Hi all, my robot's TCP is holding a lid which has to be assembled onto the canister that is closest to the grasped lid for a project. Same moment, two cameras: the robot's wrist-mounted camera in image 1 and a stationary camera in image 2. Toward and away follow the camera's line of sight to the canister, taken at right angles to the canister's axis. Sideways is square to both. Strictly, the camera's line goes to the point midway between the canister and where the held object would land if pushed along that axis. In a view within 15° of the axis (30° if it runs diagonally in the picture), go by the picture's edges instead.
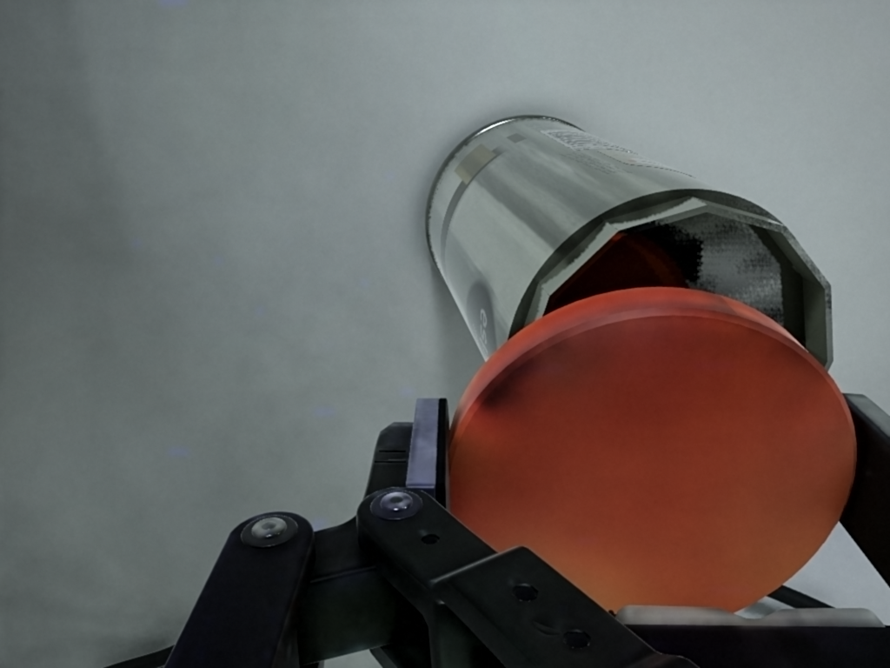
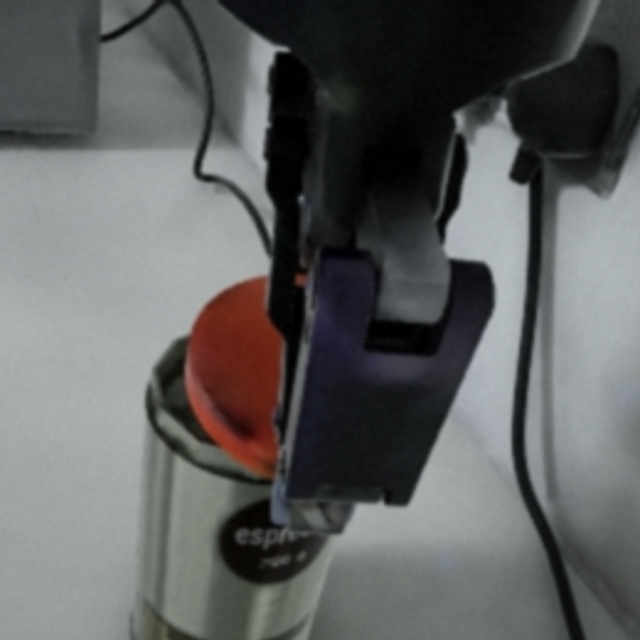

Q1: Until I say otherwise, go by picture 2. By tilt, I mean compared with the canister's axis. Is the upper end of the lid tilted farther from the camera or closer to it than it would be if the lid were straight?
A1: closer

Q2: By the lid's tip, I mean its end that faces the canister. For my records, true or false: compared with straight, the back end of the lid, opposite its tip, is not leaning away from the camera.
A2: True

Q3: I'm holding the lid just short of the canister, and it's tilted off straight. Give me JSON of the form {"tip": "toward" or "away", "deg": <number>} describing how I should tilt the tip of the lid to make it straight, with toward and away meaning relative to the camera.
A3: {"tip": "toward", "deg": 9}

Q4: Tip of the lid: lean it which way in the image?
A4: Right

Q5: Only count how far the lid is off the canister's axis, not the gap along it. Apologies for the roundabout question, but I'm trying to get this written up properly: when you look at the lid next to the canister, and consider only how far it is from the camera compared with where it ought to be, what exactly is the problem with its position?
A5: It's too close to the camera

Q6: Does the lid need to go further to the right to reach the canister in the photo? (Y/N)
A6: N
